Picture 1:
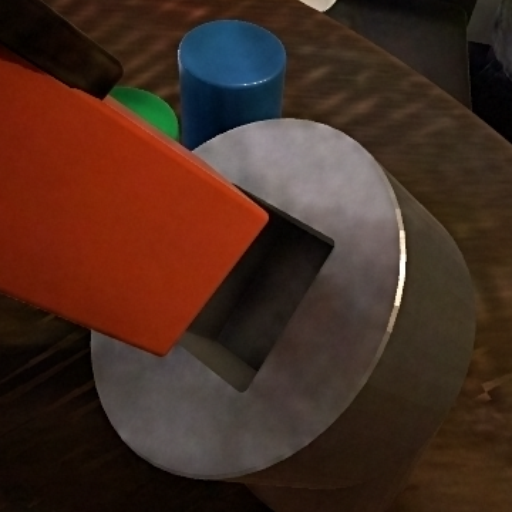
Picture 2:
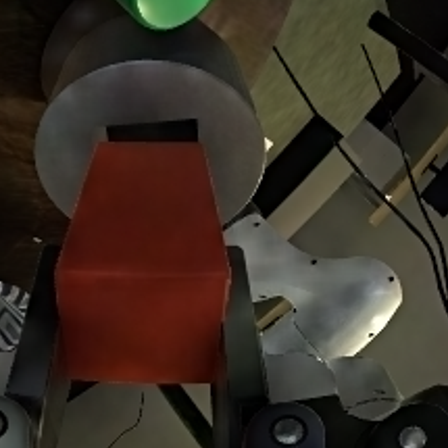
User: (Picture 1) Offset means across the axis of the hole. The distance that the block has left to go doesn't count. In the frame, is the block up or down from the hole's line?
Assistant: It's up from the line in the frame.
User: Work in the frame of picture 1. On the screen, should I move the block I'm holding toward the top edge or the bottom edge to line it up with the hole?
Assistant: bottom
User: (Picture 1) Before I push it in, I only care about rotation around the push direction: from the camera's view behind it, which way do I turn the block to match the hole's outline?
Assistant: Counterclockwise
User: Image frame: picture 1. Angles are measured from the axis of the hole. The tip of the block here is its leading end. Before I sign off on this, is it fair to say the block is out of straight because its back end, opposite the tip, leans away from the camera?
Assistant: Yes
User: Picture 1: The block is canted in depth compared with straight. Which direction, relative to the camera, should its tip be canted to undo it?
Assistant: Away from the camera
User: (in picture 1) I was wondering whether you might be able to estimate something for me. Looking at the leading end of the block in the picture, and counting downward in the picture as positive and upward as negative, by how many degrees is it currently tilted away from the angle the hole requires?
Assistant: +2°
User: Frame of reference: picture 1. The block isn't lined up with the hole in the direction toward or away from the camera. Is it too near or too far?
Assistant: Too far
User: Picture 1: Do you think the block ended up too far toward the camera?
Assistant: No
